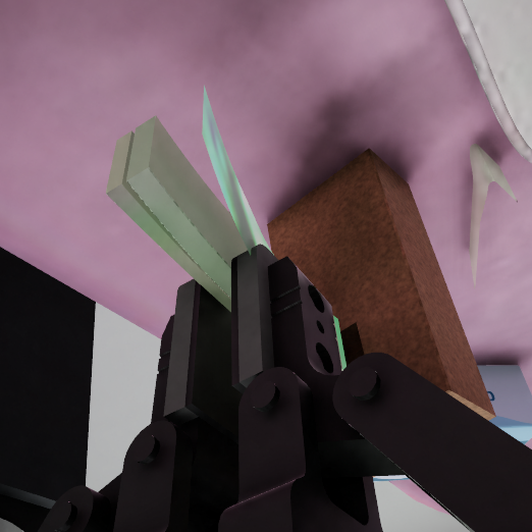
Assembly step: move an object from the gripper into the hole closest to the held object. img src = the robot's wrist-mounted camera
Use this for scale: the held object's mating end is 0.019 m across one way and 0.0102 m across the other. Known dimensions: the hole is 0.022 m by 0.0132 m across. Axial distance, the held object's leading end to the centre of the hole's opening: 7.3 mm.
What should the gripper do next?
Swing the object's tail end 13° down in the image, pivoting on its leading end. Move the object 1.5 mm toward the camera. Then guide it straight in.
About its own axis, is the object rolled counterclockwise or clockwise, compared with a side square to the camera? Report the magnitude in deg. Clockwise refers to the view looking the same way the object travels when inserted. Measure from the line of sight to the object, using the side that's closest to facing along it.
26° clockwise
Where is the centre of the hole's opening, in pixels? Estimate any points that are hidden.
(345, 365)
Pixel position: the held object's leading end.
(327, 352)
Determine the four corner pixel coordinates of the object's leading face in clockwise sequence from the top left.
(308, 333), (338, 319), (347, 372), (316, 387)
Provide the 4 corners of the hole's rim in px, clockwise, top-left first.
(320, 343), (356, 322), (373, 389), (334, 411)
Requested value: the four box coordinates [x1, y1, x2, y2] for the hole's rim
[320, 322, 373, 411]
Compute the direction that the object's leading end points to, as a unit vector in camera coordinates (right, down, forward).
[0.48, 0.59, 0.65]
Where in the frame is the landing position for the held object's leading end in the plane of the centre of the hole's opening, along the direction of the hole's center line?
(343, 360)
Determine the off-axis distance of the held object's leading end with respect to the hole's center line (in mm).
1.8
